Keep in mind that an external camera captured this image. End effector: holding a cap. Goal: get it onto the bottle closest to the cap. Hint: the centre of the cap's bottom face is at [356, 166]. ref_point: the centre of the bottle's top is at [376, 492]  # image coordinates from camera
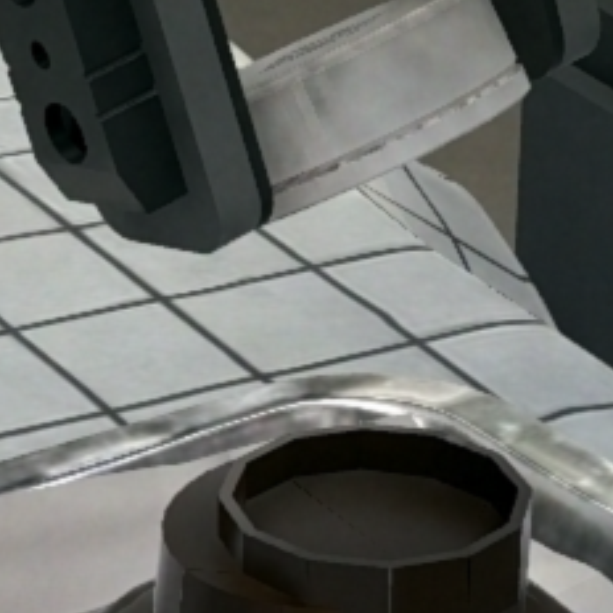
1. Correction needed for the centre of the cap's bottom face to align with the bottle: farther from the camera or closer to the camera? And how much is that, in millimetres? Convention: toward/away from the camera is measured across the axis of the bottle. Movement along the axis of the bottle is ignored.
closer, 5 mm
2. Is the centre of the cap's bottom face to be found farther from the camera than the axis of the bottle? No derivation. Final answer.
yes
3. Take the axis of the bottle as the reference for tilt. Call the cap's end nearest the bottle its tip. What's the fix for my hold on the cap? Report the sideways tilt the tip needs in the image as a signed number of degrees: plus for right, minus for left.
-25°
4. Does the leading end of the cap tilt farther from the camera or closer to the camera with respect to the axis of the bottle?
closer
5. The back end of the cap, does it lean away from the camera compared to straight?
Yes
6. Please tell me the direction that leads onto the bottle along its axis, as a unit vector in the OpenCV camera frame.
[0.00, 0.88, 0.48]
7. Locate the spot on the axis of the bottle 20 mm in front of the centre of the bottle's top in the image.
[380, 319]
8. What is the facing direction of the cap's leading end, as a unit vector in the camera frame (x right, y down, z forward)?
[0.41, 0.89, 0.18]
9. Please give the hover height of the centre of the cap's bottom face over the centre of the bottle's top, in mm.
35 mm
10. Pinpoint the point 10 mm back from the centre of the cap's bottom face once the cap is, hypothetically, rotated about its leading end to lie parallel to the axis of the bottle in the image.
[358, 73]
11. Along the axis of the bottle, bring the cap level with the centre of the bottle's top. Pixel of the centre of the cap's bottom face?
[349, 472]
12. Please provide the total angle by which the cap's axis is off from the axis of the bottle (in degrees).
29°
